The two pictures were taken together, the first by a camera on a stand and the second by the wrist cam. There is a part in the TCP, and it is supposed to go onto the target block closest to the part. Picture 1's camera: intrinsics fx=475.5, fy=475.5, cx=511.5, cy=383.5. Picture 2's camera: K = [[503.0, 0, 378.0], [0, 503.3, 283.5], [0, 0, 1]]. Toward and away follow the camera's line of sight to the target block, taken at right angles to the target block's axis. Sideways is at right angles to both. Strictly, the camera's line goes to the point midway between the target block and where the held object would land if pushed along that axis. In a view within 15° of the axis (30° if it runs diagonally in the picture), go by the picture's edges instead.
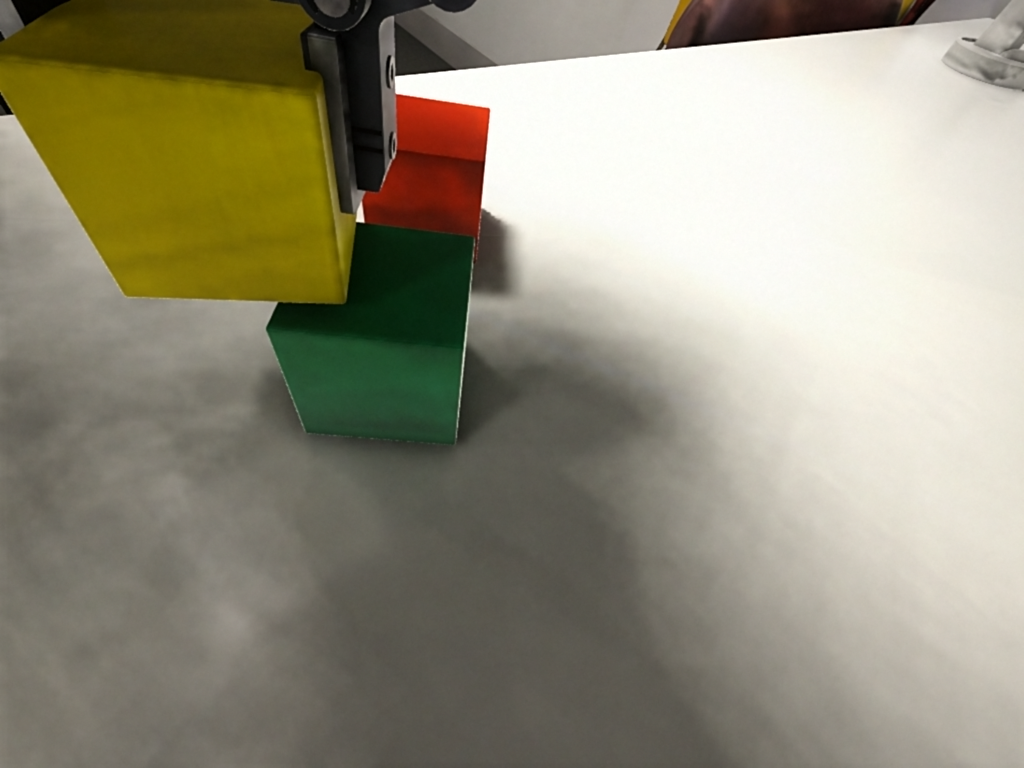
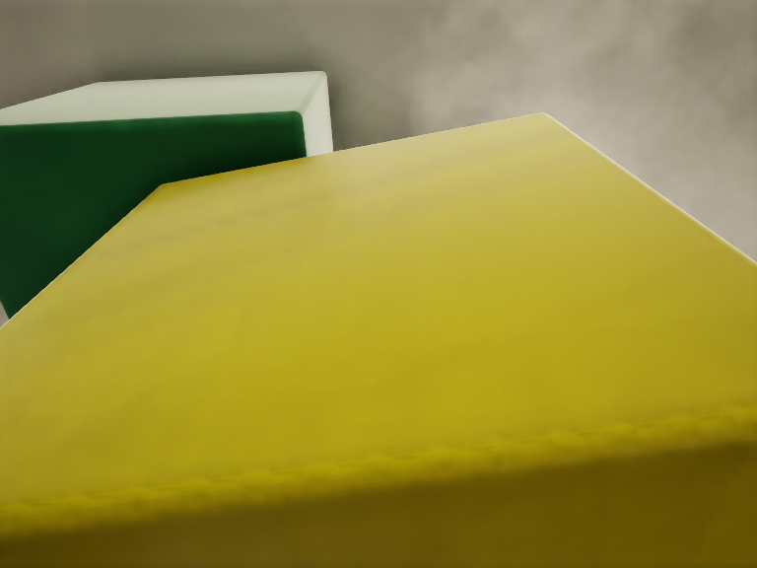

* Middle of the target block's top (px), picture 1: (383, 275)
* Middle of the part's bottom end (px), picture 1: (259, 242)
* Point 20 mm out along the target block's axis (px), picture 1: (377, 212)
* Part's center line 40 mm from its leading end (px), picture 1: (212, 79)
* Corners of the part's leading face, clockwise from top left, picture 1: (185, 187), (359, 200), (346, 305), (123, 299)
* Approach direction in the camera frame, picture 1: [-0.14, 0.61, 0.78]
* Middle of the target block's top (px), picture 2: (157, 289)
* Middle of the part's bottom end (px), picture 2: (381, 311)
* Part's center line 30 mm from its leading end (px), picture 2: (384, 482)
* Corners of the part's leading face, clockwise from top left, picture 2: (157, 183), (548, 109), (553, 409), (269, 448)
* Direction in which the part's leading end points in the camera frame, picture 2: [0.00, -0.50, 0.87]
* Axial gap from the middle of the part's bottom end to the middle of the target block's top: 3.8 mm
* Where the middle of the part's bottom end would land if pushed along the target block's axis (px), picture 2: (381, 298)
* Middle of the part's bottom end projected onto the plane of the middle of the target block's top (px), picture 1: (263, 253)
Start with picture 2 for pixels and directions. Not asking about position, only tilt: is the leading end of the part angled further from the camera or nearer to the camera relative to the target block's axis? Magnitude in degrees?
Nearer, 2°
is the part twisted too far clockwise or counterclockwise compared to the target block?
counterclockwise
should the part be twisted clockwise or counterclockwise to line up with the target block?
clockwise
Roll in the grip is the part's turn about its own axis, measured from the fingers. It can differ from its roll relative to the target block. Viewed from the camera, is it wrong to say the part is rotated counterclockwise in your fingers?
No
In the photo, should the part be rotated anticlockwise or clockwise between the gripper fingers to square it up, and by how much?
It should be rotated 9° clockwise between the fingers.
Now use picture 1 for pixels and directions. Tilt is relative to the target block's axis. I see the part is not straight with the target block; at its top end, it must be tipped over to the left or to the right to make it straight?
It must be tipped to the left.
